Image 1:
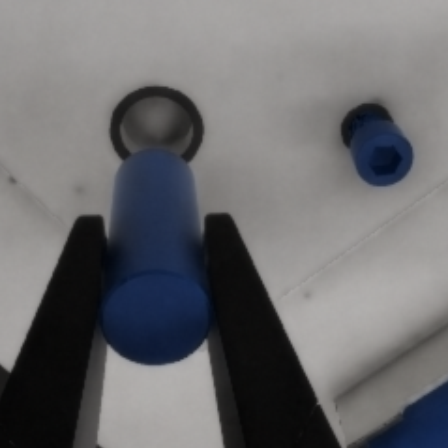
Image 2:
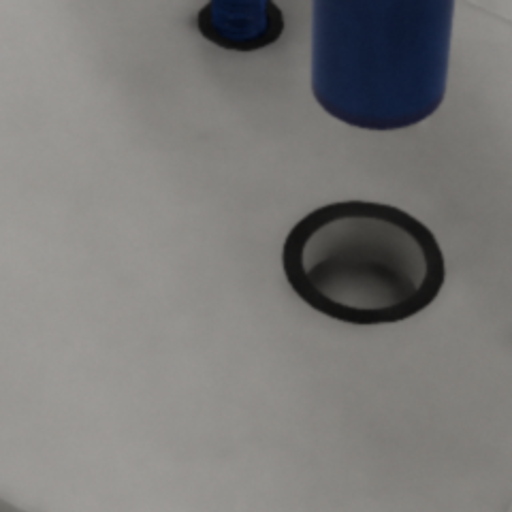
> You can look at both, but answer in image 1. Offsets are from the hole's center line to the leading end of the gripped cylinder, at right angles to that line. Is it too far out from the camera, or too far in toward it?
Too far in toward the camera, 1.5 mm.
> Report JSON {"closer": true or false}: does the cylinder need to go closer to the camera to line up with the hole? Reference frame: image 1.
{"closer": false}
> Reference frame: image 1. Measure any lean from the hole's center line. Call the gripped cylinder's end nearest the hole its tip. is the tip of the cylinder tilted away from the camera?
yes
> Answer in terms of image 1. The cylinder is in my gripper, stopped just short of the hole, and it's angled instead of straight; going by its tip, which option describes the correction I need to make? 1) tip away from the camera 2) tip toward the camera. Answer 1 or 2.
2
